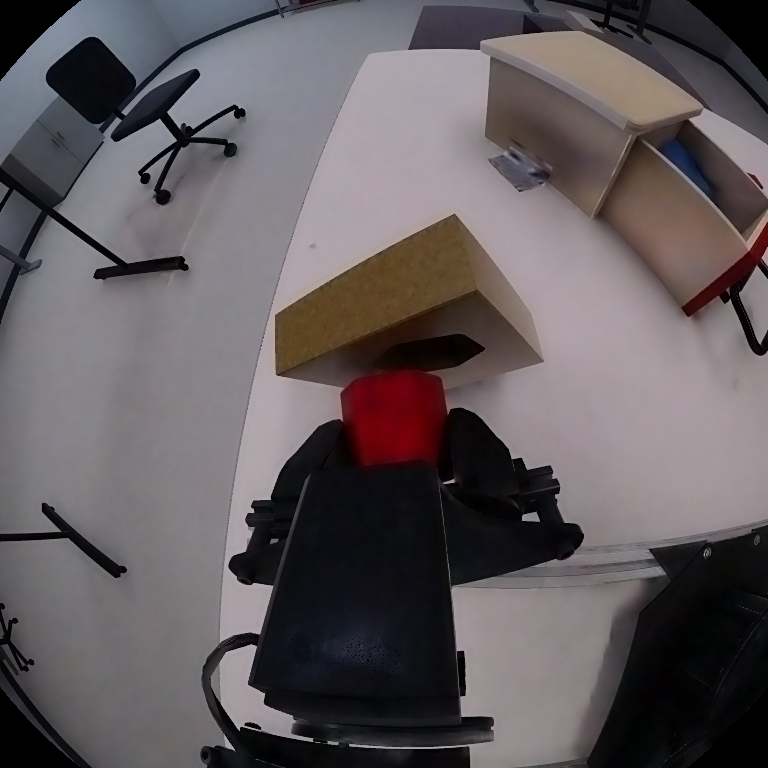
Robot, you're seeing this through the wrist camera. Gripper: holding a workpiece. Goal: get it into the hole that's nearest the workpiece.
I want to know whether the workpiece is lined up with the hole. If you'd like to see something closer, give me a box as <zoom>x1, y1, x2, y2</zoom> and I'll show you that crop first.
<zoom>230, 290, 550, 610</zoom>
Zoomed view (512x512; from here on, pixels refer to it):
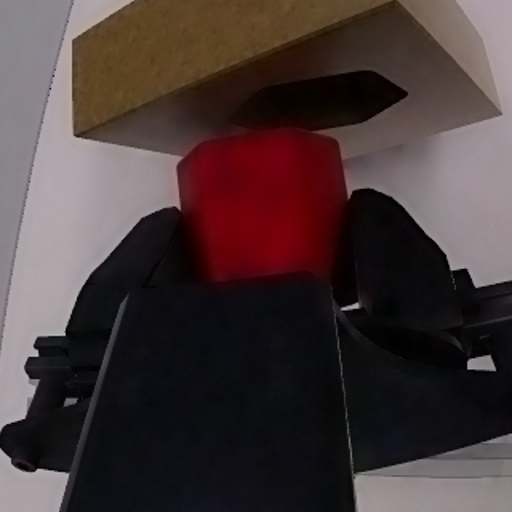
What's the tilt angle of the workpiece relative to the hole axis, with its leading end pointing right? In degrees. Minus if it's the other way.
0
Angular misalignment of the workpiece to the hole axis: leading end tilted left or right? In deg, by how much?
0°
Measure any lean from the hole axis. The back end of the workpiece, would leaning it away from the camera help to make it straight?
No
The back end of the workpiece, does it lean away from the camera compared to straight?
Yes
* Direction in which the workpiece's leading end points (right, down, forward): [-0.13, -0.97, 0.22]
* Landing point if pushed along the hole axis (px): (253, 125)
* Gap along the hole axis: 6.5 mm
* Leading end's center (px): (256, 149)
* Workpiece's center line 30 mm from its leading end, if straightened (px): (271, 265)
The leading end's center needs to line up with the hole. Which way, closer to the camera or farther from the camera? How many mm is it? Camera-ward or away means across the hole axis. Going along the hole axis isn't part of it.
Closer, 6.3 mm
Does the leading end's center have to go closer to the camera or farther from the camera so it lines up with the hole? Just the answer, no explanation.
Closer
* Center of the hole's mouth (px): (318, 107)
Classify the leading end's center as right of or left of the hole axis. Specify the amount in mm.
Left, 17.1 mm
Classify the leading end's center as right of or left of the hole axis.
Left
